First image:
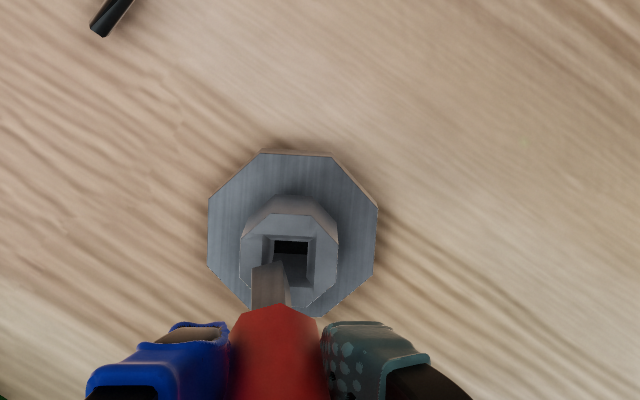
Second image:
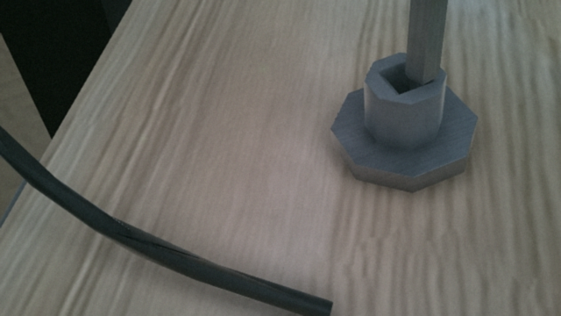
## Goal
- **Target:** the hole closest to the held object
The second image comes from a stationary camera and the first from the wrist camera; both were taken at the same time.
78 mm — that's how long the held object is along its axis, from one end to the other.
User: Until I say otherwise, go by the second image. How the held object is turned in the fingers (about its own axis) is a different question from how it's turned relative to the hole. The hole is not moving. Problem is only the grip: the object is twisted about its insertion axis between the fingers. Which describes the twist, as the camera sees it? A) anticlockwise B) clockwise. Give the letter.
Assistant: A
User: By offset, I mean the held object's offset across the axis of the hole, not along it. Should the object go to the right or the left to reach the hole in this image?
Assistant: The left
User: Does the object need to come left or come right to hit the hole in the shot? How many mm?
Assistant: Left, 5 mm
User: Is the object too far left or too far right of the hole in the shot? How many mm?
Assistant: Right, 5 mm
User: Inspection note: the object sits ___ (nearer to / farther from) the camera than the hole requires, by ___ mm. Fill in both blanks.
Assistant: Nearer to, 2 mm
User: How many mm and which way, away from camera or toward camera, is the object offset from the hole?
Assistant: 2 mm toward the camera.
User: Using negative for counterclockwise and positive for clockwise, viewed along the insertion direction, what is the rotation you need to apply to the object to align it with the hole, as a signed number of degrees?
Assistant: +18.2°
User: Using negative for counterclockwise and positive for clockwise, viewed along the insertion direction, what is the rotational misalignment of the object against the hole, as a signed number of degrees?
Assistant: -18.2°
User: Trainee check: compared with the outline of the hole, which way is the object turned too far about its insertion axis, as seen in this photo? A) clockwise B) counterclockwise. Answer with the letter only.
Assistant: B
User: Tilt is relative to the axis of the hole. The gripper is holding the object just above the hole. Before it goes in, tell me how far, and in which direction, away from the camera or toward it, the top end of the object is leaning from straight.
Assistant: 7.2 degrees, away from the camera
